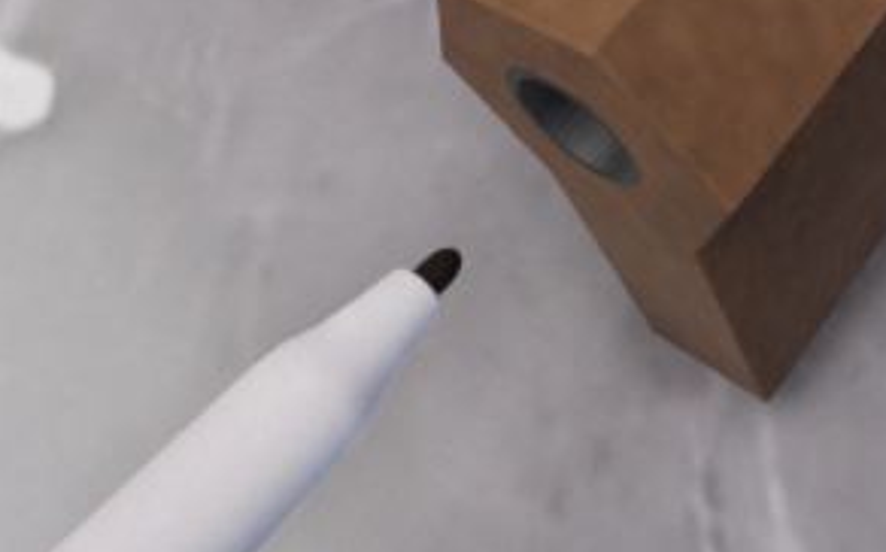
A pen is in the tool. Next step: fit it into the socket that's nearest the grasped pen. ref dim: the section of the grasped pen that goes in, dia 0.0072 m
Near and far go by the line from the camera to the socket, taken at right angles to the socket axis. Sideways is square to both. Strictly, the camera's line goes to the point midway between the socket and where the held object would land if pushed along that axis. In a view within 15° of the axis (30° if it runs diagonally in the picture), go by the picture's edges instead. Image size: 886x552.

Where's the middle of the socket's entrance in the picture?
(572, 128)
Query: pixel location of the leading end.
(457, 251)
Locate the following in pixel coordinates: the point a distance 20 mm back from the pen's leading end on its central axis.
(233, 477)
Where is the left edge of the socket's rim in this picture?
(517, 80)
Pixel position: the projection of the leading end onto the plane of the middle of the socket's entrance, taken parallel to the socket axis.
(575, 117)
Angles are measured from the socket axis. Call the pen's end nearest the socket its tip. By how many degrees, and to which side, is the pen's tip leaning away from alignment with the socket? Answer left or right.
3 degrees, right
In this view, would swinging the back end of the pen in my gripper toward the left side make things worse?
Yes
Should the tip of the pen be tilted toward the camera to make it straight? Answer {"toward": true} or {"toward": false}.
{"toward": true}
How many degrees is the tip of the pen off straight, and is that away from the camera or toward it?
12°, away from the camera
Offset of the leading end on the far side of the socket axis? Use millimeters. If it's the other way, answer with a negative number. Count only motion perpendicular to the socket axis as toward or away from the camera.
-2.8
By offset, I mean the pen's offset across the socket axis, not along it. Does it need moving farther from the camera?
Yes.
